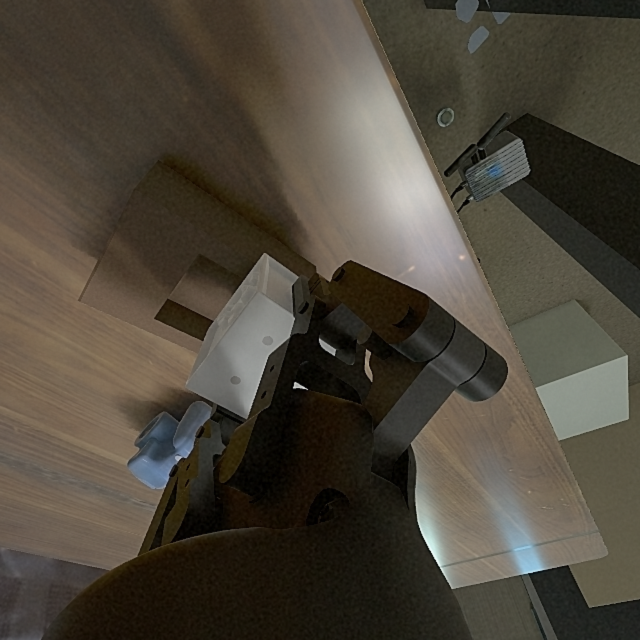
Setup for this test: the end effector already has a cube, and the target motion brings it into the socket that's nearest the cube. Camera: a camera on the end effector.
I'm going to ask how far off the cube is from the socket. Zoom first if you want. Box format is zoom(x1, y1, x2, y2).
zoom(50, 90, 440, 480)
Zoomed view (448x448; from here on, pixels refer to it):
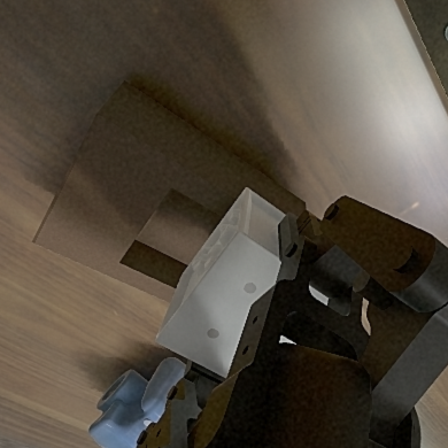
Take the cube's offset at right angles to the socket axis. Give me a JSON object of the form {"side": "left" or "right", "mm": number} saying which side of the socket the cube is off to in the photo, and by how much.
{"side": "right", "mm": 31}
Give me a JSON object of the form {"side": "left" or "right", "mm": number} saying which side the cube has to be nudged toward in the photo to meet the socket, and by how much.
{"side": "left", "mm": 31}
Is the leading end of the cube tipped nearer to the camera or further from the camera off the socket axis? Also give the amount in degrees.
Further, 15 degrees
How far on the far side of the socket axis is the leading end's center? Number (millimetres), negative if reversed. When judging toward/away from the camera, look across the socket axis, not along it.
-10
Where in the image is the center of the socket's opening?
(195, 254)
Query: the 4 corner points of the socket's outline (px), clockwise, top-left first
(171, 187), (272, 246), (214, 306), (118, 262)
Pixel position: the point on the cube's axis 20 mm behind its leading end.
(259, 283)
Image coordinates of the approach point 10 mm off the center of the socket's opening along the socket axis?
(192, 268)
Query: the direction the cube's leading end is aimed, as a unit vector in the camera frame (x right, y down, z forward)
[-0.09, -0.44, 0.89]
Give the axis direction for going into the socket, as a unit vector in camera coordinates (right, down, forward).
[-0.06, -0.66, 0.75]
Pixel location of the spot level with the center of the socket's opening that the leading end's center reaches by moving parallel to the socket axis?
(261, 247)
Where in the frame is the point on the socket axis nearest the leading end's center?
(192, 270)
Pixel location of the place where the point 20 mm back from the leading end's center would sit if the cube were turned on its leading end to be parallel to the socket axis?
(259, 293)
